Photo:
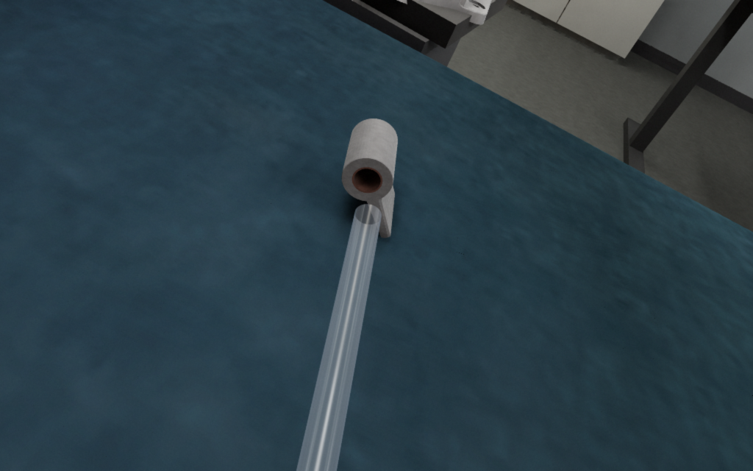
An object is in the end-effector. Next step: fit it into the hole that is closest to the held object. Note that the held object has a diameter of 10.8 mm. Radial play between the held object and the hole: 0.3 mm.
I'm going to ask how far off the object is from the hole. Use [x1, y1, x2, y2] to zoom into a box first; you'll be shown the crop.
[290, 140, 440, 290]
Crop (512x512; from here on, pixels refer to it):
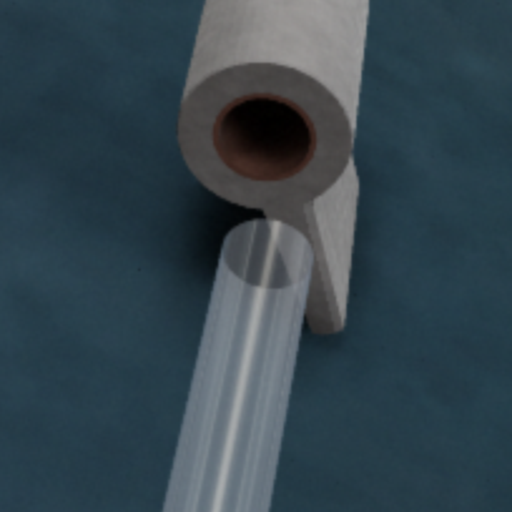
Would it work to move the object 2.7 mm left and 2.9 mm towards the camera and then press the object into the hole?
Not yet. Swing the object's rear end 5 deg towards the camera, pivoting on its leading end. Then make that move, and slide it straight in.
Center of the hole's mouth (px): [264, 138]
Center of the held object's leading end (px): [267, 254]
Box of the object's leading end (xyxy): [222, 219, 313, 288]
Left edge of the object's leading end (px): [222, 246]
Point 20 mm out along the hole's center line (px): [248, 230]
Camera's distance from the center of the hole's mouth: 25.6 cm
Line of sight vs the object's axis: 42 deg
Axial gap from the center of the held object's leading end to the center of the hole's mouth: 20.1 mm
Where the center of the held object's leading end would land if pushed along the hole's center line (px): [282, 160]
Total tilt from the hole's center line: 5 deg
